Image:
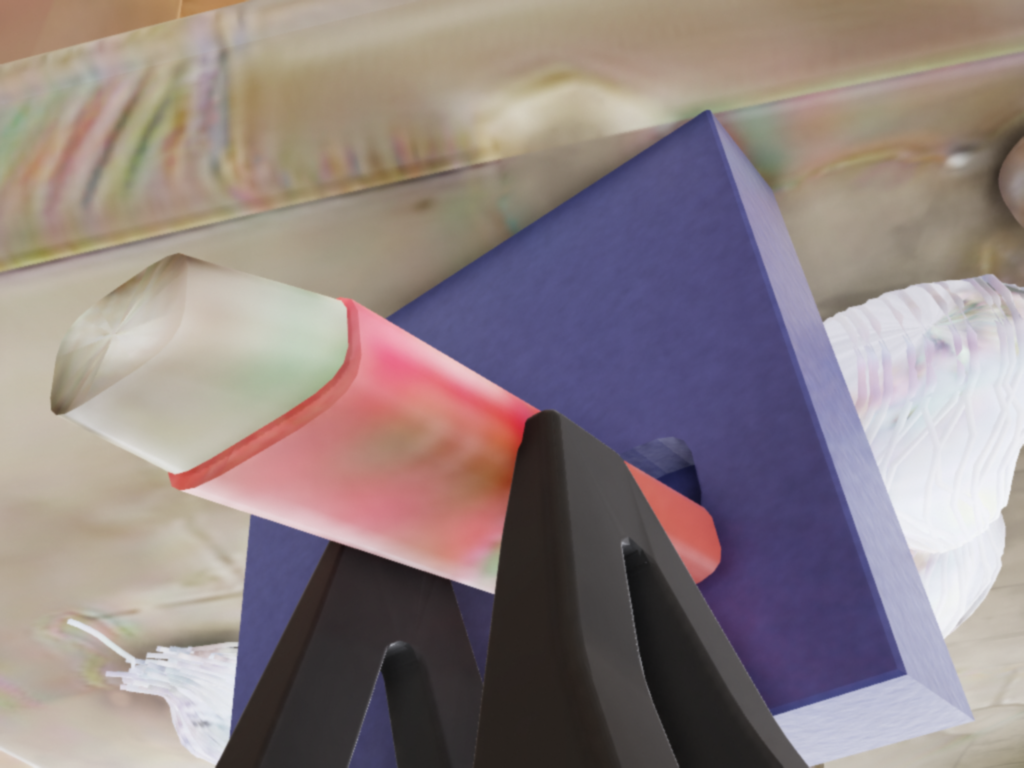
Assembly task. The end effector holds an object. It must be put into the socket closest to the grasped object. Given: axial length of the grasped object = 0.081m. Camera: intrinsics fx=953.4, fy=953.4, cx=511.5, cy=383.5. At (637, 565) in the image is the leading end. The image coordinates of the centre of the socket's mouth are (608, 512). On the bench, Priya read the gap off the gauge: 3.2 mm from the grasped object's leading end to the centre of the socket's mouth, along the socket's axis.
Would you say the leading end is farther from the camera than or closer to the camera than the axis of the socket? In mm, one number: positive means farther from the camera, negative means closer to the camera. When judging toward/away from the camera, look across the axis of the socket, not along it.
-12.2

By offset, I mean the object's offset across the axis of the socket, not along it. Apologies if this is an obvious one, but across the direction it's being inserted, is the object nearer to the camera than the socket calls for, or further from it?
nearer

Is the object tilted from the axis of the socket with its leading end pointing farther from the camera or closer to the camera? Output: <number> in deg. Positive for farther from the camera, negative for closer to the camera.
5.4

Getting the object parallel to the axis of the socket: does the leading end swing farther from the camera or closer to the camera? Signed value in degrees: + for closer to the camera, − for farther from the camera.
5.4

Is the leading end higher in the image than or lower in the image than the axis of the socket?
Lower

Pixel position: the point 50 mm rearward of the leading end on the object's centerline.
(390, 455)

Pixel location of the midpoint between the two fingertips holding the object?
(477, 481)

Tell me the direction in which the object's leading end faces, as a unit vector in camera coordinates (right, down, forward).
[0.59, 0.36, 0.72]

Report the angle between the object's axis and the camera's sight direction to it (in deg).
32.4 deg

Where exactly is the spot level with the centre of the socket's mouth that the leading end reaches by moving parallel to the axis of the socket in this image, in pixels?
(649, 572)

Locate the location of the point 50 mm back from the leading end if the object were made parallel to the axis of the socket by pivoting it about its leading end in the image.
(381, 414)
